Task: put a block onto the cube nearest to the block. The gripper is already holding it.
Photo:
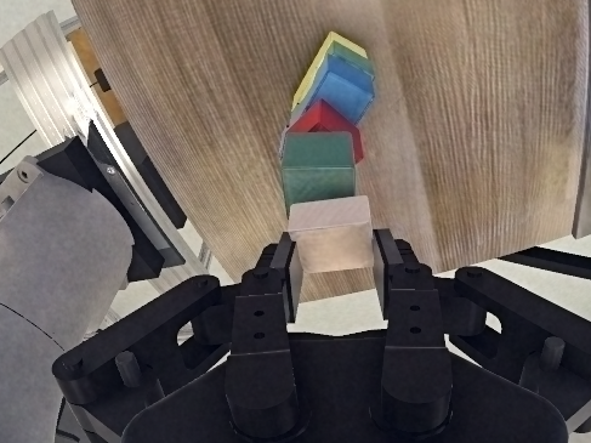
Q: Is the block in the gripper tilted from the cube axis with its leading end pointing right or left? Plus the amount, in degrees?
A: right, 0.5°
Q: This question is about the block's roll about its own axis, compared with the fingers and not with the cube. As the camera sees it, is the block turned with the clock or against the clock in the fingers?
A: against
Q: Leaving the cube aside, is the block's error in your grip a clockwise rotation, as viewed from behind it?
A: No
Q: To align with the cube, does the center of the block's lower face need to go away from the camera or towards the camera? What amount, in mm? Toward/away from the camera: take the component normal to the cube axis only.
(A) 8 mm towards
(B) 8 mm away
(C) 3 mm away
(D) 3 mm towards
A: A
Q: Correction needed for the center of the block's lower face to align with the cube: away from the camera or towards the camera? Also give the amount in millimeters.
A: towards, 8 mm
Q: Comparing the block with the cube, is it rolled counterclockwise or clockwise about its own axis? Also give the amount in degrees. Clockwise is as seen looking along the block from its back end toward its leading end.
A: counterclockwise, 7.9°
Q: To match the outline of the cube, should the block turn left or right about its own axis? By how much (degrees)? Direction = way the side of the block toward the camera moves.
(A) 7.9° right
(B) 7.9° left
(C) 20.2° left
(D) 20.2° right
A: A
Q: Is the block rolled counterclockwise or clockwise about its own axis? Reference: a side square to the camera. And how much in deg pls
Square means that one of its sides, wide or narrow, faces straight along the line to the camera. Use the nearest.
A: counterclockwise, 9.1°
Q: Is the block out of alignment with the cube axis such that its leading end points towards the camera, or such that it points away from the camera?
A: towards
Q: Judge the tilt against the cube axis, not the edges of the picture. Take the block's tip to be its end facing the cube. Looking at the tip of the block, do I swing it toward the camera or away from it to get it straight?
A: Away
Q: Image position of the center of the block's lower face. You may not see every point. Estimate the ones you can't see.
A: (334, 222)
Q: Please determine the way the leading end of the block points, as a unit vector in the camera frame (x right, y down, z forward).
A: [-0.06, -0.66, 0.75]
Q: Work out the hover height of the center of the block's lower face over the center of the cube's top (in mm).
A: 7 mm
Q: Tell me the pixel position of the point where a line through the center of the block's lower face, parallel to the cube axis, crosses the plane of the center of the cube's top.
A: (333, 210)
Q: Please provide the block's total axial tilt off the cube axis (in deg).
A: 6.0°
